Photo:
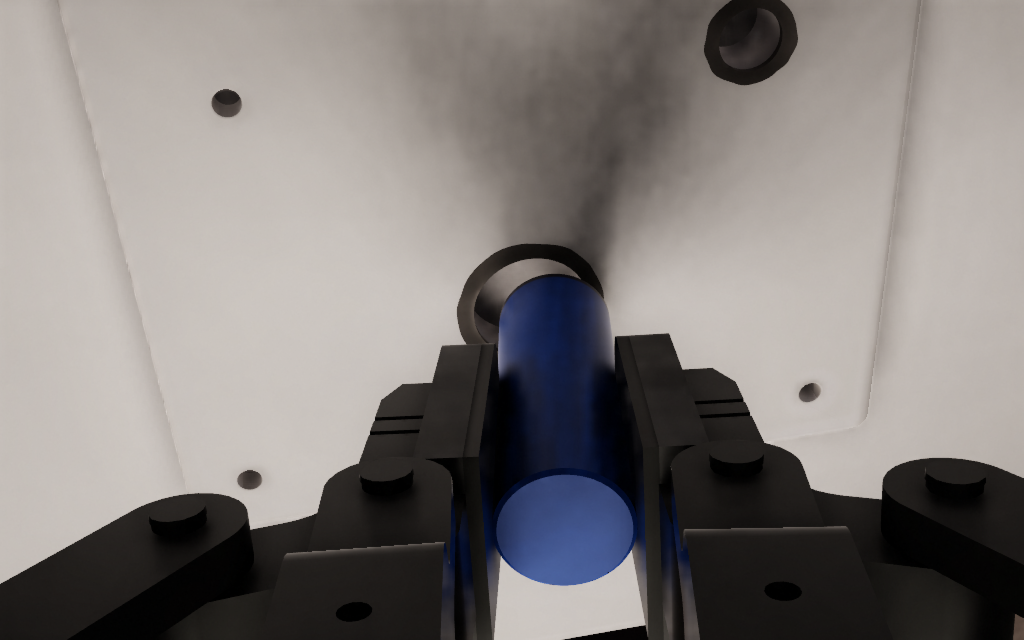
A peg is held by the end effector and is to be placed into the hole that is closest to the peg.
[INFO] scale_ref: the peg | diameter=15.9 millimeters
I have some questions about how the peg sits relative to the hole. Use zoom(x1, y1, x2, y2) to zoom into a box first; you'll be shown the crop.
zoom(370, 210, 790, 630)
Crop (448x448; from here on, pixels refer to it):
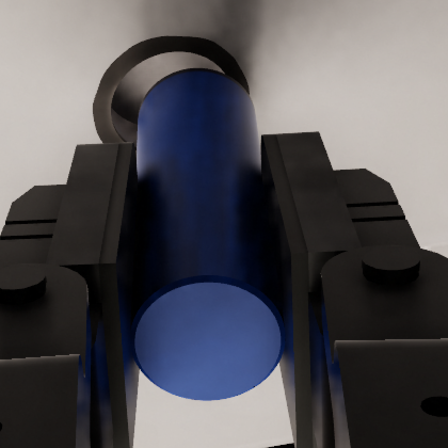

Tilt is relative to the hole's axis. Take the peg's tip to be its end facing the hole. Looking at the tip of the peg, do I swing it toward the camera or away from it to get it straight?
Toward

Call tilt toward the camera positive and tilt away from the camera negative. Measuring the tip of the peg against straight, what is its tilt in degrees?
-8.0°

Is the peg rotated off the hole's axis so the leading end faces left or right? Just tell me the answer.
Right

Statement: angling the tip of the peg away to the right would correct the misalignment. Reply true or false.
false
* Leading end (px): (196, 119)
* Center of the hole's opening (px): (171, 105)
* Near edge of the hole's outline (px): (153, 55)
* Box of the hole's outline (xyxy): [111, 51, 232, 156]
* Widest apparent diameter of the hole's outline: 124 px
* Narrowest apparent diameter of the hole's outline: 103 px
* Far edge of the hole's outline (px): (189, 152)
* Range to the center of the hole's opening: 18.0 cm
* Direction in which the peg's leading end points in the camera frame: [0.01, -0.46, 0.89]
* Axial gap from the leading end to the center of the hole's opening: 4.6 mm
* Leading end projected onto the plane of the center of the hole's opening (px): (190, 101)
